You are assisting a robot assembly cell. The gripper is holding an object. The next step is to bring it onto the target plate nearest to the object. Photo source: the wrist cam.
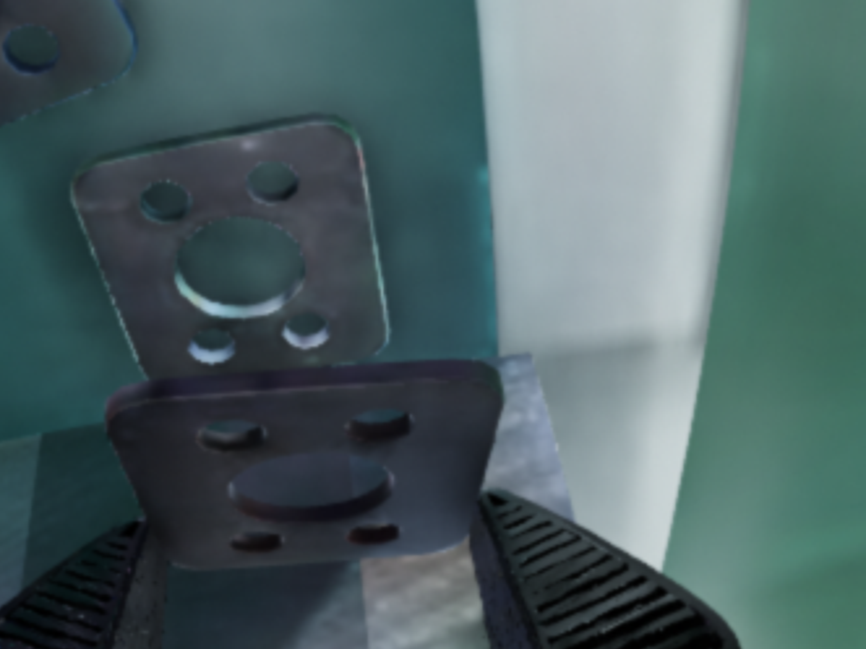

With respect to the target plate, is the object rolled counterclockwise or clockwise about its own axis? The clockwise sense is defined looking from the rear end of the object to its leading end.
Clockwise
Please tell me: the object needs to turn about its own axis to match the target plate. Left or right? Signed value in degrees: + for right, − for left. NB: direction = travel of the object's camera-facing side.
-7
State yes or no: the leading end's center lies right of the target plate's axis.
Yes
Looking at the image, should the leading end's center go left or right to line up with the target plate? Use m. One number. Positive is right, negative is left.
-0.0101
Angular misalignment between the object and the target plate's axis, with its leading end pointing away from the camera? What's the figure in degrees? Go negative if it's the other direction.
-13
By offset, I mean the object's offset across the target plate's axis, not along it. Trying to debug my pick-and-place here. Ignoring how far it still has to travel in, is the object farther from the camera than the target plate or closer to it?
Closer
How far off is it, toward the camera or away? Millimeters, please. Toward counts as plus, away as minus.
+5.7 mm
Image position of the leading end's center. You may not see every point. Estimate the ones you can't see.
[309, 473]
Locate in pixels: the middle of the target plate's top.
[240, 270]
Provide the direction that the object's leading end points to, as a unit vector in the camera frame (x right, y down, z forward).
[-0.07, -0.91, 0.40]
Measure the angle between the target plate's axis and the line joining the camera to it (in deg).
40
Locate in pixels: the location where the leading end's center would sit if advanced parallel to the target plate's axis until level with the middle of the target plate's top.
[294, 244]
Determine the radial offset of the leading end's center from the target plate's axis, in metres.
0.0116
